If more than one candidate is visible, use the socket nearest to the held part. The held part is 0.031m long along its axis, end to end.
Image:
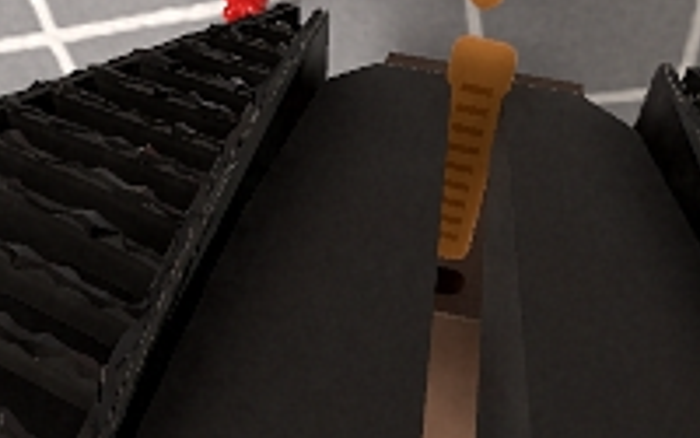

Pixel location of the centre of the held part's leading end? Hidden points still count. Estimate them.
[440, 251]
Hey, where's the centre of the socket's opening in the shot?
[435, 278]
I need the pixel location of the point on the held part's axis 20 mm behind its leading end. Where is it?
[469, 123]
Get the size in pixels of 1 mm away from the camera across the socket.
5.0
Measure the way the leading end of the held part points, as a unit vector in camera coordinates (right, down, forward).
[-0.17, 0.83, 0.53]
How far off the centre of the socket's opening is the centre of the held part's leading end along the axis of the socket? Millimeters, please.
7.1 mm
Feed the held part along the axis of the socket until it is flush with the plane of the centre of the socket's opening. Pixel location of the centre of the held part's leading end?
[434, 290]
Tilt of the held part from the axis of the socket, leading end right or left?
Left
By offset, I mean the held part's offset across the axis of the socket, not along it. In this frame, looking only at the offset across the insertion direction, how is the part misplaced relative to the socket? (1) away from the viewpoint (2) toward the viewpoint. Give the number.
2
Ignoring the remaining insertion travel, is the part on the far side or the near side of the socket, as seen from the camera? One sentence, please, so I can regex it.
It is on the near side.
